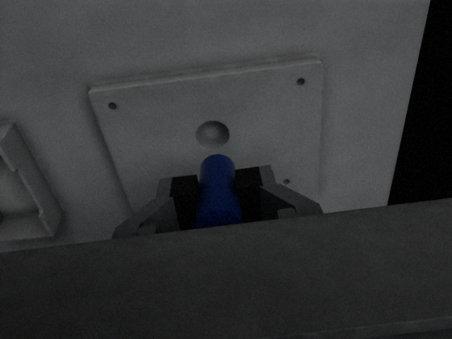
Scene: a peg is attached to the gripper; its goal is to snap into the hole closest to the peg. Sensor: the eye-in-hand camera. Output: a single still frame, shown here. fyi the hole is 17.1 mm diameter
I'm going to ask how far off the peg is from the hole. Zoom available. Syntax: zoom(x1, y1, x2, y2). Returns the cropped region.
zoom(100, 100, 330, 330)
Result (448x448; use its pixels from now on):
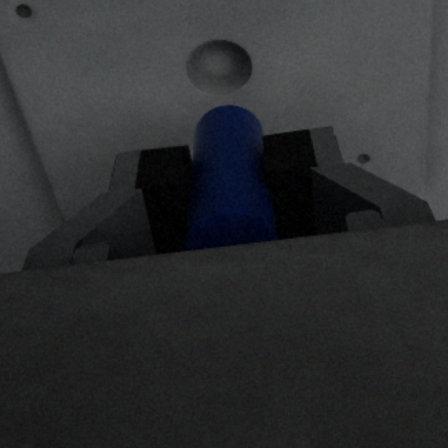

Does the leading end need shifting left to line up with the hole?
Yes

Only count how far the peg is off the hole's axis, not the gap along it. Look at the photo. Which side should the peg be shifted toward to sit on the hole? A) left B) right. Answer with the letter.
A

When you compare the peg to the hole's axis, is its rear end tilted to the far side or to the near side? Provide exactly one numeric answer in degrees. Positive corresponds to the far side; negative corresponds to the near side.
-15

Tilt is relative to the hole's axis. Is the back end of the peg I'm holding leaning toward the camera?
Yes.

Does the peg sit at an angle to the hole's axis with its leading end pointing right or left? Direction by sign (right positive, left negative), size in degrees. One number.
1
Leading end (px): (229,136)
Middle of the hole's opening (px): (219,68)
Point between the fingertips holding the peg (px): (229,164)
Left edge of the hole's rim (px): (186,70)
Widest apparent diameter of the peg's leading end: 70 px
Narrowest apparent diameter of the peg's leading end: 63 px
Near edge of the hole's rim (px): (217,40)
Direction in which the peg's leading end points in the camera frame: [-0.03, -0.40, 0.91]
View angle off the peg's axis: 24°

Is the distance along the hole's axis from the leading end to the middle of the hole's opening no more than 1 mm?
No
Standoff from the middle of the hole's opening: 29 mm
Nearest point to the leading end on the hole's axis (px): (221,136)
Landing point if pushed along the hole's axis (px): (225,69)
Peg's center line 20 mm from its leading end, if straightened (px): (232,195)
